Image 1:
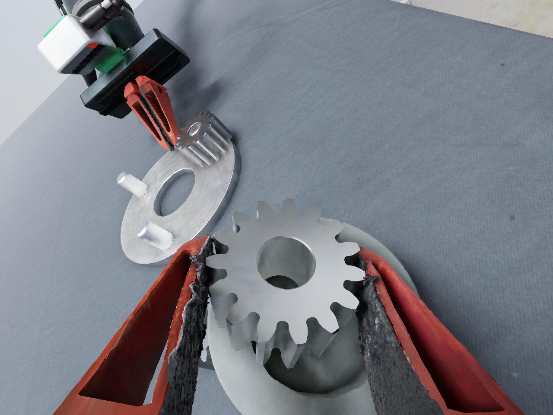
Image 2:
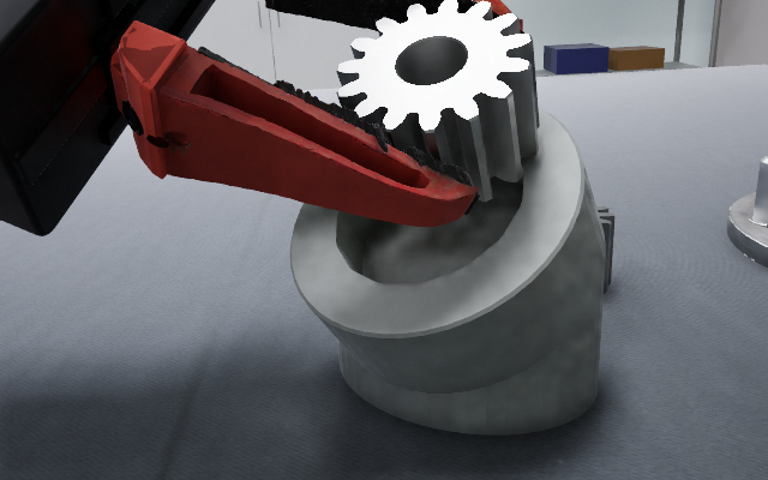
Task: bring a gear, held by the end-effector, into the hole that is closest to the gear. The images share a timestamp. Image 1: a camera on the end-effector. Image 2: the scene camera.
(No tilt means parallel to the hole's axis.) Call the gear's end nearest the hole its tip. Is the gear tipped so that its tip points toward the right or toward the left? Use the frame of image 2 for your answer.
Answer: Its tip points toward the left.

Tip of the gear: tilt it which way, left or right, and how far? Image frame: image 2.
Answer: 9° to the right

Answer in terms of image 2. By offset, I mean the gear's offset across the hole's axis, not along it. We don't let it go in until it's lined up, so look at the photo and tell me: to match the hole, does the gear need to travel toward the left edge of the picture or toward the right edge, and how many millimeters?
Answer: Toward the left edge, 11.5 mm

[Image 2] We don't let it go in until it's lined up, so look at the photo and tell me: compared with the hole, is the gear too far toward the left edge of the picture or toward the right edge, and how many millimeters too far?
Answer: Toward the right edge, 11.5 mm

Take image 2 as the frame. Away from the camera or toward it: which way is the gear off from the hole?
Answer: away

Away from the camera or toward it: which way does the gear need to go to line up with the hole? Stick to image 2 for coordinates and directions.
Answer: toward

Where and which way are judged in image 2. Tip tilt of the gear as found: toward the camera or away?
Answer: As found, the tip is tilted 7° away from the camera.
